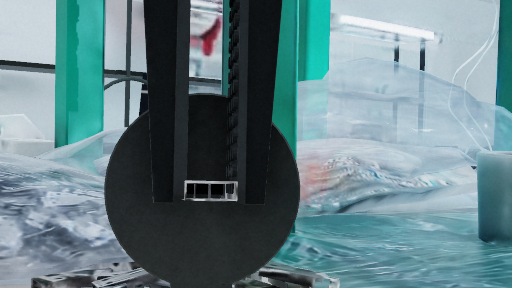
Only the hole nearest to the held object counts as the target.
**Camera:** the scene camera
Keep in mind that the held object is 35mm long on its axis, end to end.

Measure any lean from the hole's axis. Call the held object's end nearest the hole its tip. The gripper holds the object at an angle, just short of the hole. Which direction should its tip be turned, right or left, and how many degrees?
Right, 2 degrees

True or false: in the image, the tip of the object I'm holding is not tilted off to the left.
False
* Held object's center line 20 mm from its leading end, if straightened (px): (203, 198)
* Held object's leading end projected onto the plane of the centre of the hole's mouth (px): (201, 191)
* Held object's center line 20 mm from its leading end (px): (206, 191)
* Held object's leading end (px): (201, 191)

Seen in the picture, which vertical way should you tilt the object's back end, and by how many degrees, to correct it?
Down, 5°
